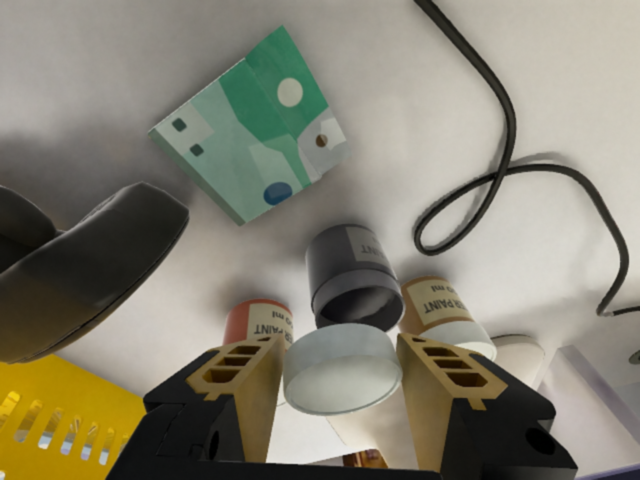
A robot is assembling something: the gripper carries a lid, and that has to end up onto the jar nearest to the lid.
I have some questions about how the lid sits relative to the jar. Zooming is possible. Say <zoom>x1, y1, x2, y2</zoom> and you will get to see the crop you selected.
<zoom>240, 220, 470, 450</zoom>
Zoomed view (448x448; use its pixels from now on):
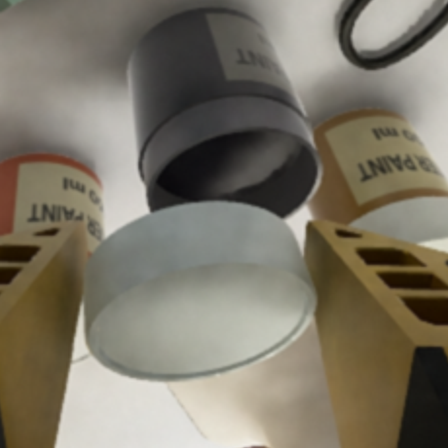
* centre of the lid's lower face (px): (191, 268)
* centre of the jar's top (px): (234, 188)
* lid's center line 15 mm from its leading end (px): (202, 328)
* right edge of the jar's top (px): (323, 169)
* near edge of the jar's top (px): (224, 129)
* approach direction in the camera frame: [-0.12, -0.61, 0.78]
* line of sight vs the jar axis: 55 deg
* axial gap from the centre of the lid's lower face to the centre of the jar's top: 17.7 mm
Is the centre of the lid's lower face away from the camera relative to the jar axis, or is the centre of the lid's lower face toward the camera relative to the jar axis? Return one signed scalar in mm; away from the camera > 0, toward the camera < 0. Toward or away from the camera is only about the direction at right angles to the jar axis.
3.7
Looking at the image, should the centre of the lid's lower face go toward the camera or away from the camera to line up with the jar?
toward
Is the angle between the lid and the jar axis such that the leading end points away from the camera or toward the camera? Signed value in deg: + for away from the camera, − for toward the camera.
2
